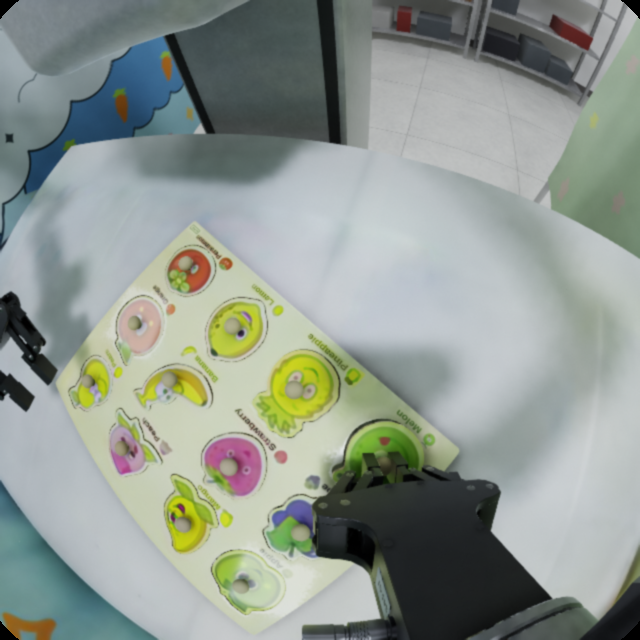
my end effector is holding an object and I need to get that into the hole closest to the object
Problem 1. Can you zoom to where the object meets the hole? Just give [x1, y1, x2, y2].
[290, 400, 460, 570]
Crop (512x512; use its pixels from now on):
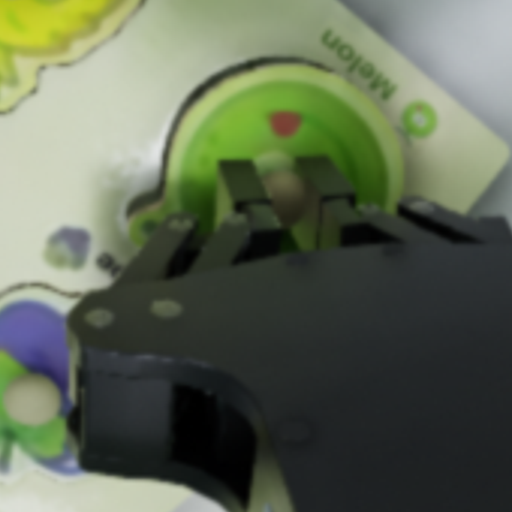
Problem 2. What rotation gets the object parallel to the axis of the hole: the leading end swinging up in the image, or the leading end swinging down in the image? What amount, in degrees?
8 deg down
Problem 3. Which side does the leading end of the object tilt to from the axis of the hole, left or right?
left
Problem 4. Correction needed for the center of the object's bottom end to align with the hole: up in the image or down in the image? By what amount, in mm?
0.8 mm up
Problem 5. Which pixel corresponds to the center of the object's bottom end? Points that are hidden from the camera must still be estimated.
[266, 202]
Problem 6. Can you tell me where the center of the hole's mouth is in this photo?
[263, 194]
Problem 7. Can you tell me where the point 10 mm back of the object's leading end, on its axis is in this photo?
[276, 216]
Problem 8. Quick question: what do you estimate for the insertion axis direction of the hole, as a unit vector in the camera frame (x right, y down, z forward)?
[0.08, 0.32, 0.95]
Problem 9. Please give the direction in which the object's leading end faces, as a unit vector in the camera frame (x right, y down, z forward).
[-0.03, 0.19, 0.98]
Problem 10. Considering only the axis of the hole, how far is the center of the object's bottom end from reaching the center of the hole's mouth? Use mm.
Unclear from nearly end-on: about 0 to 11 mm. A look from the side would help.
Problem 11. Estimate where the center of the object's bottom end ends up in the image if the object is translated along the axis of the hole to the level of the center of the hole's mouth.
[262, 198]
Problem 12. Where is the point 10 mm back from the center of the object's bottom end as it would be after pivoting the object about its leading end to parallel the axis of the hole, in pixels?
[271, 210]
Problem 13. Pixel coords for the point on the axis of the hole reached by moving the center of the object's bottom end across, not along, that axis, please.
[266, 199]
